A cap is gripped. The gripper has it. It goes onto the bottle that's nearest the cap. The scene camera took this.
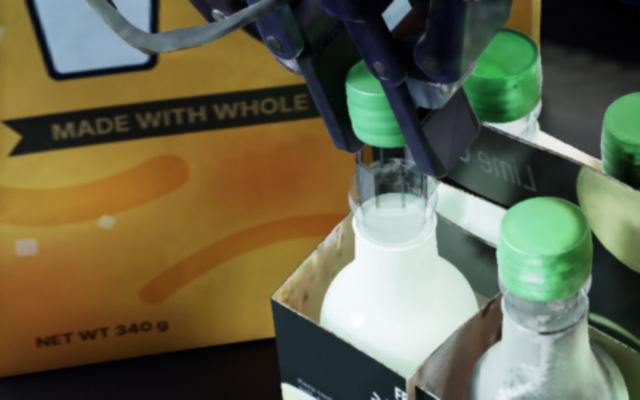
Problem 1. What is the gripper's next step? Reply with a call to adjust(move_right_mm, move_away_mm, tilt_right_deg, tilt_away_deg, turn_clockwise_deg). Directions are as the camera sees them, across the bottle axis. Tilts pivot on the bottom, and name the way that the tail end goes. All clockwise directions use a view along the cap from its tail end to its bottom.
adjust(-2.5, -1.1, 6, -11, 0)
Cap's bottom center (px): (398, 125)
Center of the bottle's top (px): (390, 152)
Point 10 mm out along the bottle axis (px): (389, 125)
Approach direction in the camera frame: [0.06, 0.73, 0.68]
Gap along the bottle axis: 9.2 mm
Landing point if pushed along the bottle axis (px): (399, 149)
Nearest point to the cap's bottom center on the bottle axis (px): (389, 128)
